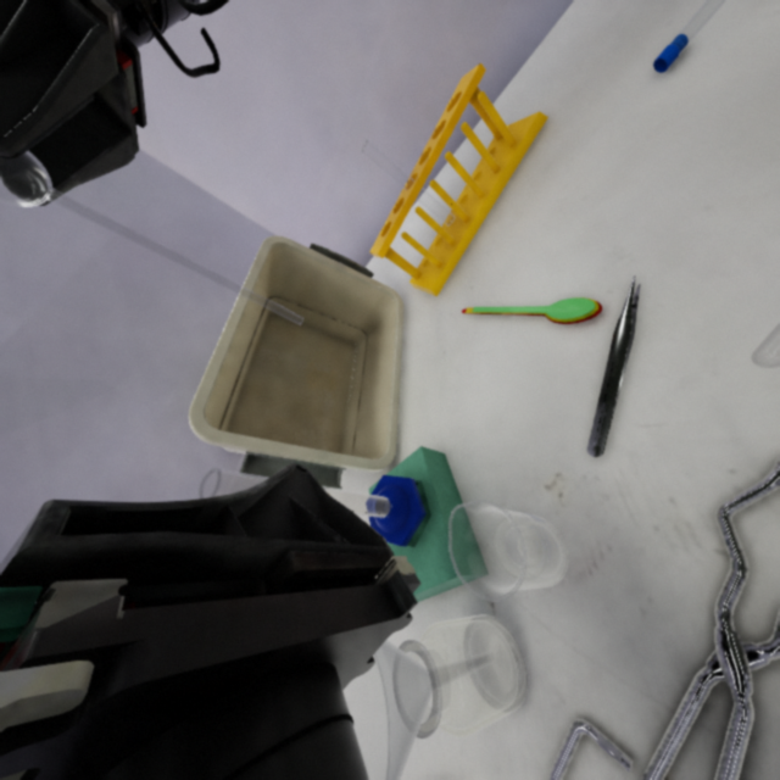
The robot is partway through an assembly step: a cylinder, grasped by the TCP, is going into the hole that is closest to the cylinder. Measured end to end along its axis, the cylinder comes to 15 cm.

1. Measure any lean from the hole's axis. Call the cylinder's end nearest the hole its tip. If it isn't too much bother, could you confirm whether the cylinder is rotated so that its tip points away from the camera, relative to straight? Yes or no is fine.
Yes
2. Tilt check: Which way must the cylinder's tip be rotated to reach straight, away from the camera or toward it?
The tip must be rotated 16° toward the camera.
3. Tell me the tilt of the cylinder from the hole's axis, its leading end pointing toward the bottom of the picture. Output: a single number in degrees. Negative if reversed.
0
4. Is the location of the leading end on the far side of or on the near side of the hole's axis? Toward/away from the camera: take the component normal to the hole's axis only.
Near side
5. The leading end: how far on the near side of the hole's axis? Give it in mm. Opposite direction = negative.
+6
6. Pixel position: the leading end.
(395, 508)
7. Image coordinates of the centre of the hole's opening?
(406, 510)
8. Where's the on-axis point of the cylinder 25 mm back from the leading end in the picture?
(377, 506)
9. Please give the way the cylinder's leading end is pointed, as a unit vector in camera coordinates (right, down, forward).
[0.58, 0.38, 0.72]
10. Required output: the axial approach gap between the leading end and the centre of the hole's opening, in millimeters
18 mm
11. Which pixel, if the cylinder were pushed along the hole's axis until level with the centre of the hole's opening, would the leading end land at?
(411, 510)
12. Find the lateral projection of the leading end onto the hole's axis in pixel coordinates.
(390, 508)
